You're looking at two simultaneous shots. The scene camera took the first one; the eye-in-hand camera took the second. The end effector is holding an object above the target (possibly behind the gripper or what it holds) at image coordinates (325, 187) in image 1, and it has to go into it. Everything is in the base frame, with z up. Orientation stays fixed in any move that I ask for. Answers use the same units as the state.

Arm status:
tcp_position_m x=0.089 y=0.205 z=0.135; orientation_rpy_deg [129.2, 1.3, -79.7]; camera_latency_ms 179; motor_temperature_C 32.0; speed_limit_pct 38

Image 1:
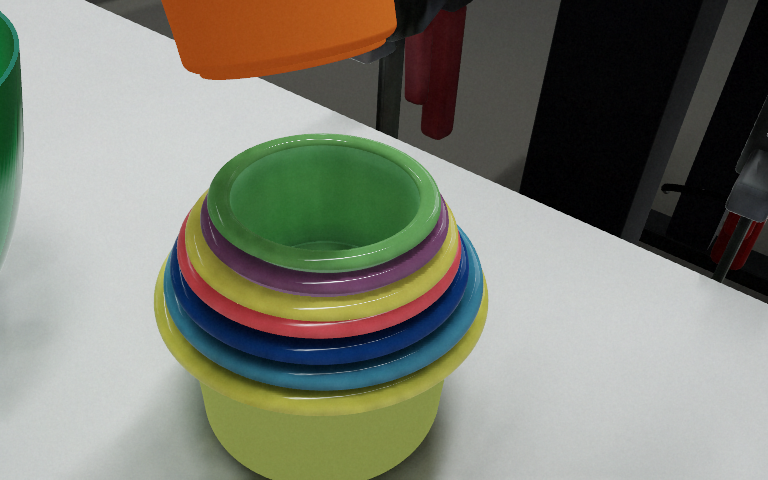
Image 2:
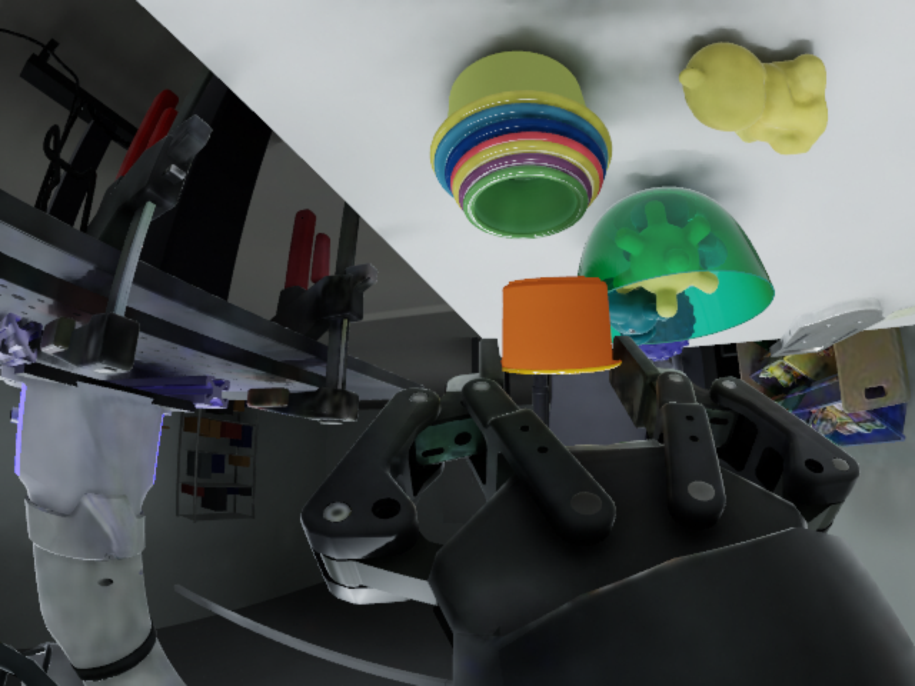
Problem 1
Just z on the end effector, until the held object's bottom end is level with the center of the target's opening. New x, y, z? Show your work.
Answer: Now at x=0.089 y=0.205 z=0.135
Move by x=0.000 y=0.000 z=-0.035
x: 0.089 + 0.000 = 0.089
y: 0.205 + 0.000 = 0.205
z: 0.135 - 0.035 = 0.100
So: x=0.089 y=0.205 z=0.100
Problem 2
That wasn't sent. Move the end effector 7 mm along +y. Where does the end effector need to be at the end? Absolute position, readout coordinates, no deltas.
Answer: x=0.089 y=0.212 z=0.135
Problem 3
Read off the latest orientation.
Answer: [129.2, 1.3, -79.7]
